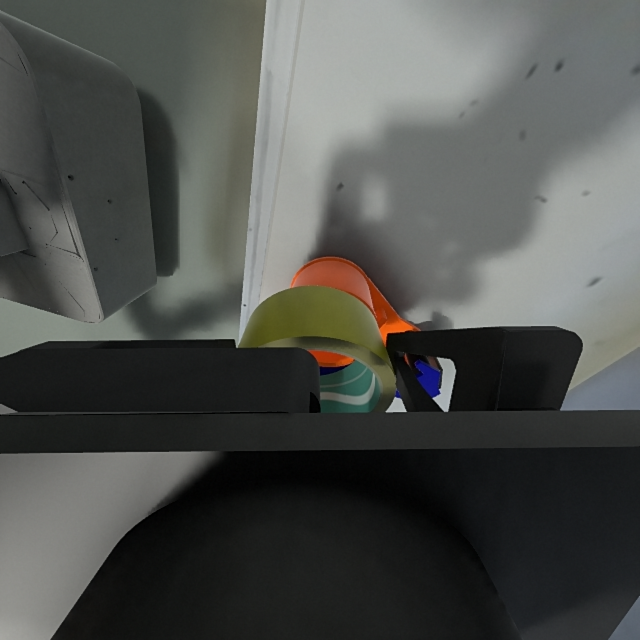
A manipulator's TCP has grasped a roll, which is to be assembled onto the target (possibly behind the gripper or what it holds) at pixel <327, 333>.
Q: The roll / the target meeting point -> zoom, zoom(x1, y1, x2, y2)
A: zoom(210, 230, 440, 460)
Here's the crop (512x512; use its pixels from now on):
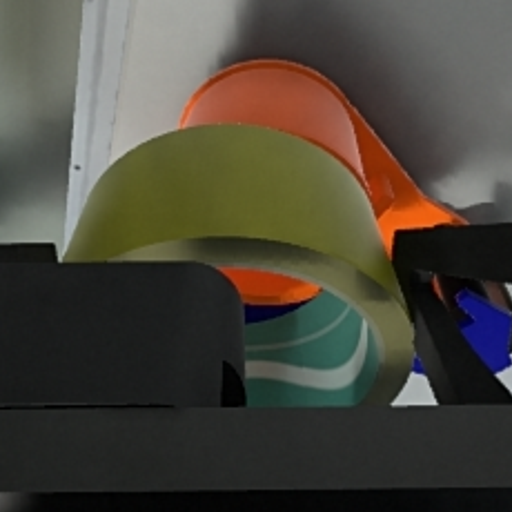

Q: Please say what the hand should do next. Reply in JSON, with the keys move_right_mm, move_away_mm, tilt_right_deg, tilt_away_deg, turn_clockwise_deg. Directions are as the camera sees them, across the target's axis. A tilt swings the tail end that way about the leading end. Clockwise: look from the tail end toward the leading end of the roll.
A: {"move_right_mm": 9.7, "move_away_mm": -3.8, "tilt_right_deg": -5, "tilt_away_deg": -1, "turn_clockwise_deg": 0}

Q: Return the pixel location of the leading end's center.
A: (228, 250)

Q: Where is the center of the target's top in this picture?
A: (260, 231)

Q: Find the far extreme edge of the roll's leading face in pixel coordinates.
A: (220, 340)

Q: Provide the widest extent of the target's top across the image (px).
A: 223 px

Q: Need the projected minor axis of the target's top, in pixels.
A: 173 px

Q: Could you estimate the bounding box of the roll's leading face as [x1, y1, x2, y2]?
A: [81, 121, 374, 340]

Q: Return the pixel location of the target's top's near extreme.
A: (275, 132)

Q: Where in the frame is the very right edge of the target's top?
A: (371, 244)

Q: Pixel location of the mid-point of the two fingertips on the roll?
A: (225, 260)

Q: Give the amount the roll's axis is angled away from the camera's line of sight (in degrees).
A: 43°

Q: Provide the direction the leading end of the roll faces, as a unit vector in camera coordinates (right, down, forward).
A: [-0.01, -0.61, 0.79]

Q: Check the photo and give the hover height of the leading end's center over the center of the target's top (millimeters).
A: 7.4 mm

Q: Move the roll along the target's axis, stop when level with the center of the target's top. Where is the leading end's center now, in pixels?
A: (231, 236)

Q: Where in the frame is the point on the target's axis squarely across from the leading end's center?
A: (259, 245)
